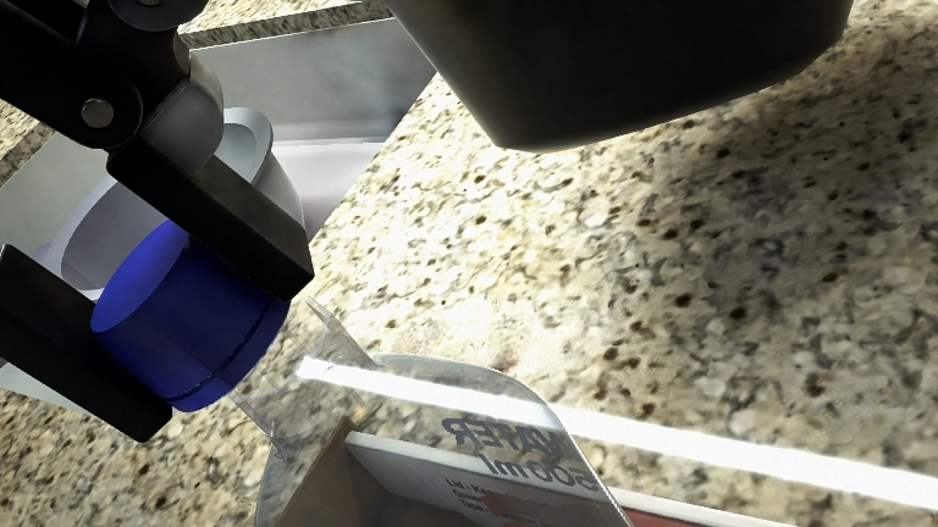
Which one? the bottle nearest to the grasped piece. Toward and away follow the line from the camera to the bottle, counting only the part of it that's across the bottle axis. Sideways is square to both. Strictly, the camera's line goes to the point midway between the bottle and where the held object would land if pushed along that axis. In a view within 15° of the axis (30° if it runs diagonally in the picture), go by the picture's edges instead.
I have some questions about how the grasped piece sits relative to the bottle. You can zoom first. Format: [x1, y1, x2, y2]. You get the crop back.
[110, 190, 430, 510]
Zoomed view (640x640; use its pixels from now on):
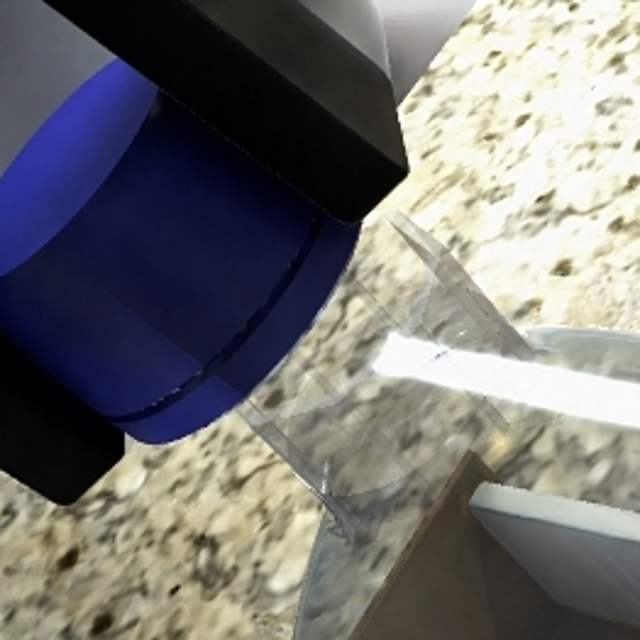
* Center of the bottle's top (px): [325, 313]
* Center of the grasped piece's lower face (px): [251, 299]
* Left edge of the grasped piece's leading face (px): [136, 437]
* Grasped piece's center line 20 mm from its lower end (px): [77, 171]
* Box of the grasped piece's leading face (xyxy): [131, 158, 375, 449]
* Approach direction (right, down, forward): [0.45, 0.67, 0.59]
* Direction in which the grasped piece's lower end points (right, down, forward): [0.63, 0.59, 0.51]
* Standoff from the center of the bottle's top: 8 mm
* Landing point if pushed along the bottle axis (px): [299, 349]

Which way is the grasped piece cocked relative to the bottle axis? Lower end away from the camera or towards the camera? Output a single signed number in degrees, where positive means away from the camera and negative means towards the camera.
-8

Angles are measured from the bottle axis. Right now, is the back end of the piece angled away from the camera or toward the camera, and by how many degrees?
Away from the camera, 8 degrees

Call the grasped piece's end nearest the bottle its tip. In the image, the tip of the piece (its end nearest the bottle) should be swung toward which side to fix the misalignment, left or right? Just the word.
left

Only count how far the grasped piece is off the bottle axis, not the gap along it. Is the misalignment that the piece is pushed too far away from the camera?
No
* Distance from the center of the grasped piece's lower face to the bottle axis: 4 mm
